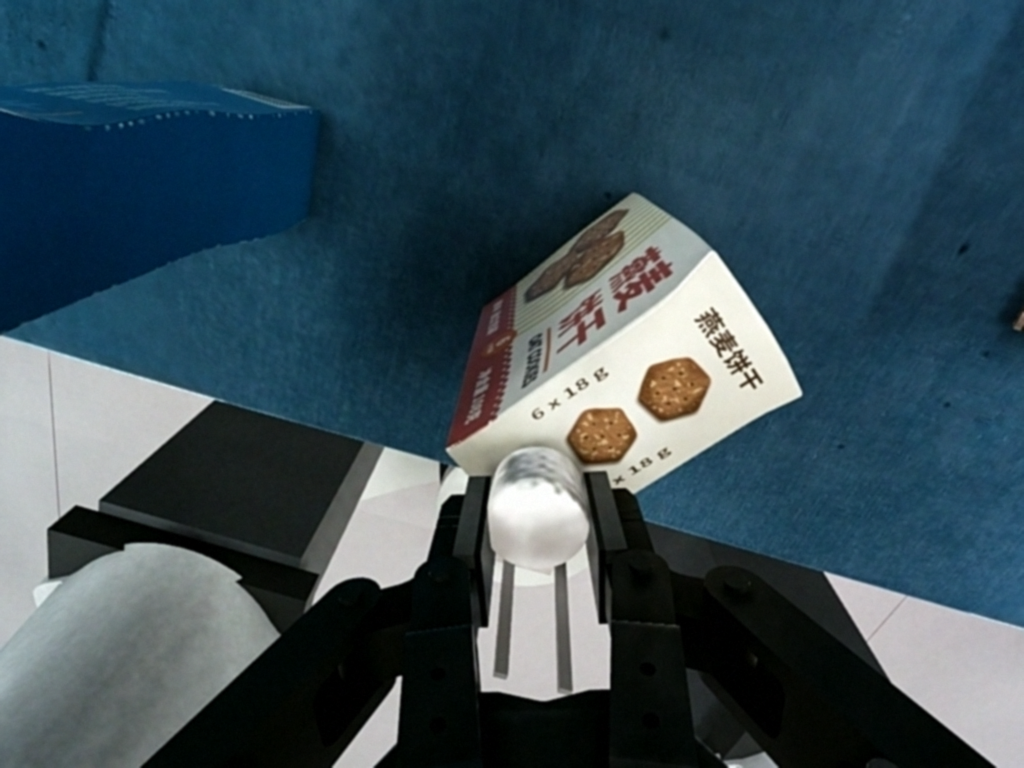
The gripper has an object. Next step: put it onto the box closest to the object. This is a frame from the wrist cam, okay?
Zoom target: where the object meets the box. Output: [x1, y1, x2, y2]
[370, 290, 740, 660]
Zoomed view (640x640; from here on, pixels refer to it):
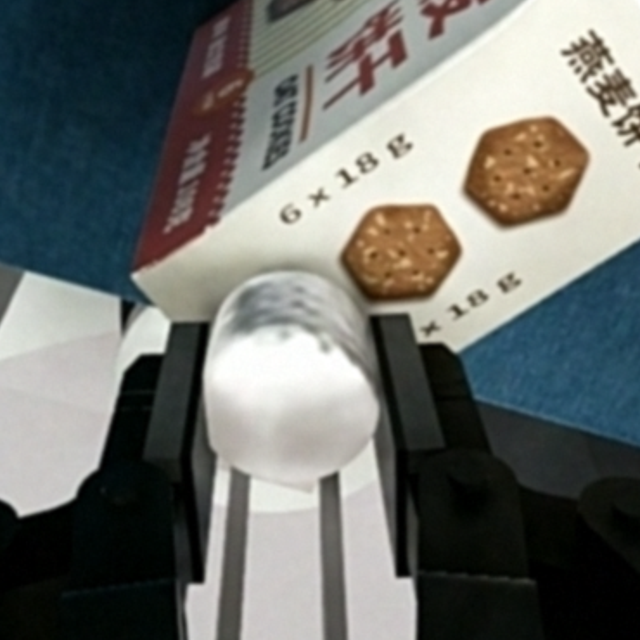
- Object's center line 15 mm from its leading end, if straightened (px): [288, 388]
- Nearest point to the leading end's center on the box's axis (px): [371, 299]
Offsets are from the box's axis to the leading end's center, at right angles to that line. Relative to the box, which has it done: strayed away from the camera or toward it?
away
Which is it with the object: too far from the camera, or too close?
Too far from the camera, 6.2 mm.
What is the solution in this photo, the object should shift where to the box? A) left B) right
B
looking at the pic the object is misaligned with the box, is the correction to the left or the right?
to the right
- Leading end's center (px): [289, 332]
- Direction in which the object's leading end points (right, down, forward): [0.06, -0.43, 0.90]
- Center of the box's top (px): [368, 277]
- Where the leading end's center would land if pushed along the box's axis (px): [289, 310]
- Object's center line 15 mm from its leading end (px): [287, 388]
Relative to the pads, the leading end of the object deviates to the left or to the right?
Right
